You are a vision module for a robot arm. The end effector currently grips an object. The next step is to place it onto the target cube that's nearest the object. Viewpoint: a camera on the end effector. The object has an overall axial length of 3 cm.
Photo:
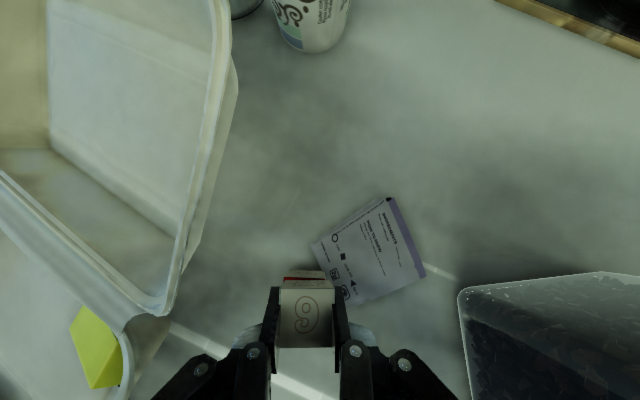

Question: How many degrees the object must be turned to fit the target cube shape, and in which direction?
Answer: 2° clockwise
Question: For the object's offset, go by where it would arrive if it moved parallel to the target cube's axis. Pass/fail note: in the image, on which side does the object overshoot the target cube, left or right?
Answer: Right
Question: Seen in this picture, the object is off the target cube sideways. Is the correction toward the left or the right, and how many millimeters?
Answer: Toward the left, 3 mm
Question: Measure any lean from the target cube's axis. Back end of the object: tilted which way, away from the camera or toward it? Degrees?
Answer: Toward the camera, 4°
